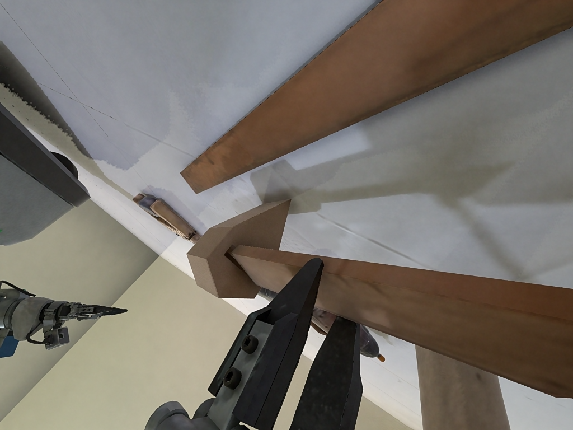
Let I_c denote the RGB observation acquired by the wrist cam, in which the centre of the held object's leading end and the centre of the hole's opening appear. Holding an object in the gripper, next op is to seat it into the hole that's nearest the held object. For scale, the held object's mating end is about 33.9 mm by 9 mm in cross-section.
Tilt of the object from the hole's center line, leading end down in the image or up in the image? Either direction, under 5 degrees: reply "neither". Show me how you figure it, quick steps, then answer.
Leading end at [247, 265]
50 mm back along its center line: [288, 275]
If it were straight, that would be at [287, 274]
The difference has a component of 1.1 px down in the image
At about 1.74 px/mm, that's 1.1 / 1.74 = 0.6 mm
Its rear end leans asin(0.6 / 50) = 1° that way, so its leading end points up in the image
Answer: neither
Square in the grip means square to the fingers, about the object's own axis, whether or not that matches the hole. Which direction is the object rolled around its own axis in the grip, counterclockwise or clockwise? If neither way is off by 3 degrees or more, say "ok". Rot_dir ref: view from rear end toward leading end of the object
Clockwise
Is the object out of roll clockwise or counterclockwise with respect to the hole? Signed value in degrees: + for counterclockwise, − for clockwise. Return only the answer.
-9
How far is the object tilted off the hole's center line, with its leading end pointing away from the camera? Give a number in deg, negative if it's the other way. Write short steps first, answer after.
Leading end at [247, 265]
50 mm back along its center line: [288, 275]
If it were straight, that would be at [287, 274]
The difference has a component of 1.4 px away from the camera
At about 1.31 px/mm, that's 1.4 / 1.31 = 1.1 mm
Its rear end leans asin(1.1 / 50) = 1° that way, so its leading end points towards the camera
Answer: -1
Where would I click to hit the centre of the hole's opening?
[243, 263]
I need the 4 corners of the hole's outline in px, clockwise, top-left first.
[232, 244], [262, 271], [255, 282], [223, 254]
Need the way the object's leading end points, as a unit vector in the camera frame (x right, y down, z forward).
[-0.63, 0.04, 0.78]
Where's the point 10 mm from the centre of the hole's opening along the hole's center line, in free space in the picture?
[250, 265]
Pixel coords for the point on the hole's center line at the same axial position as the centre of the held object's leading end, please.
[245, 264]
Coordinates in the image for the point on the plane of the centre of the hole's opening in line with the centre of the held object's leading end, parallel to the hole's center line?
[245, 264]
